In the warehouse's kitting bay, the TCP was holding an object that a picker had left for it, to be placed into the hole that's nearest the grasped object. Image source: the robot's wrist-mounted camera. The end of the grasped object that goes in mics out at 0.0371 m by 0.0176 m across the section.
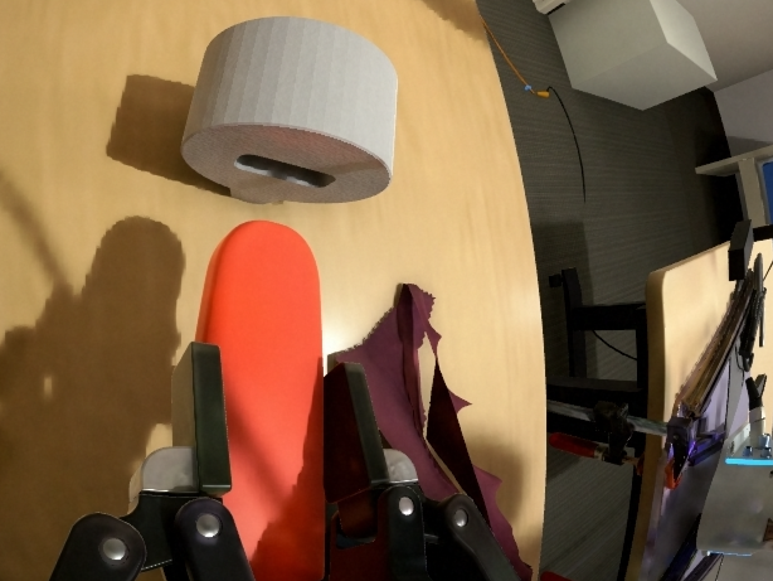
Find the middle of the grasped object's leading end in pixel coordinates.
(266, 229)
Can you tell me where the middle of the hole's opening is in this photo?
(284, 172)
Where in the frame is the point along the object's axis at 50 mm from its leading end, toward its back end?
(257, 384)
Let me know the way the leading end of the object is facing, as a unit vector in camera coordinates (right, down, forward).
[0.03, -0.89, 0.45]
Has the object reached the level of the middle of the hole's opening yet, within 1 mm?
No
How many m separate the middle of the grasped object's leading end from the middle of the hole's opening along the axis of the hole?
0.027 m
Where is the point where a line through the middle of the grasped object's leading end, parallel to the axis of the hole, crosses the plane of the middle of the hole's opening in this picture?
(278, 154)
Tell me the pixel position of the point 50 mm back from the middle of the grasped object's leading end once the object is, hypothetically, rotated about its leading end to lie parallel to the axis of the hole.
(244, 382)
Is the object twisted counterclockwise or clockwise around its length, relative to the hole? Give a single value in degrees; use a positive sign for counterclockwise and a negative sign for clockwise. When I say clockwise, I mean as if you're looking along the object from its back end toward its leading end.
-6
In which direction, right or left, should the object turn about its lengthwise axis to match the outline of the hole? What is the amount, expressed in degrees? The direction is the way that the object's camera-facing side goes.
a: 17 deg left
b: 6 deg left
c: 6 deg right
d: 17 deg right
b
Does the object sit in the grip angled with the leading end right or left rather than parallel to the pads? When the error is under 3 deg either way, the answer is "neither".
neither
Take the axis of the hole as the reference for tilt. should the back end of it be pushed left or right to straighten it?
left
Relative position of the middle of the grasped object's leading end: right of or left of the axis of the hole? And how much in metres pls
Left, 0.003 m
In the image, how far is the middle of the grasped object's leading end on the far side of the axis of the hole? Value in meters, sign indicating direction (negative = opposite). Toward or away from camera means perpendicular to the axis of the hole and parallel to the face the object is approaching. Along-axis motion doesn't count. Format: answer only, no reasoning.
-0.017
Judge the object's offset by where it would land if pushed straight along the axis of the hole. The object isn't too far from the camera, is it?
No, it isn't.
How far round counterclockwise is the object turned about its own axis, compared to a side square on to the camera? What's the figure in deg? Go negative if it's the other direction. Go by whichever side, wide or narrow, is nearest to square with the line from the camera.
-24
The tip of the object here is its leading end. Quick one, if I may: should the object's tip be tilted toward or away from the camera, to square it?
Toward
